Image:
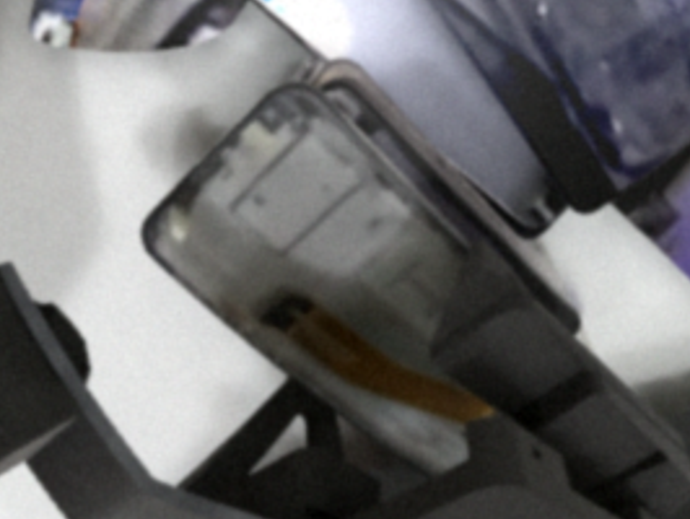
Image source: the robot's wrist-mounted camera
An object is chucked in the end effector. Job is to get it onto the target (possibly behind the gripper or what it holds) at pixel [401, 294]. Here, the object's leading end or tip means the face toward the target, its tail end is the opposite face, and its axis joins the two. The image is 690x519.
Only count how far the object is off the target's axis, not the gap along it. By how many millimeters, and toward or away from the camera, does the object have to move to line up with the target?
4 mm toward the camera.
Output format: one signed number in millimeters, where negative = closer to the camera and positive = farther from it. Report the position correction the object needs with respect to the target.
-4
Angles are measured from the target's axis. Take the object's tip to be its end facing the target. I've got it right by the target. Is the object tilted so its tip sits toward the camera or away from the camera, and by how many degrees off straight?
Tip away from the camera, 3.7°
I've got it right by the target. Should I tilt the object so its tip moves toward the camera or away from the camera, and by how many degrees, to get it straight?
Tip toward the camera, 3.7°
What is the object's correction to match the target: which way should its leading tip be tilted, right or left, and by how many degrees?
Left, 3.6 degrees
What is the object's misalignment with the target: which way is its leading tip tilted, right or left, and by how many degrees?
Right, 3.6 degrees
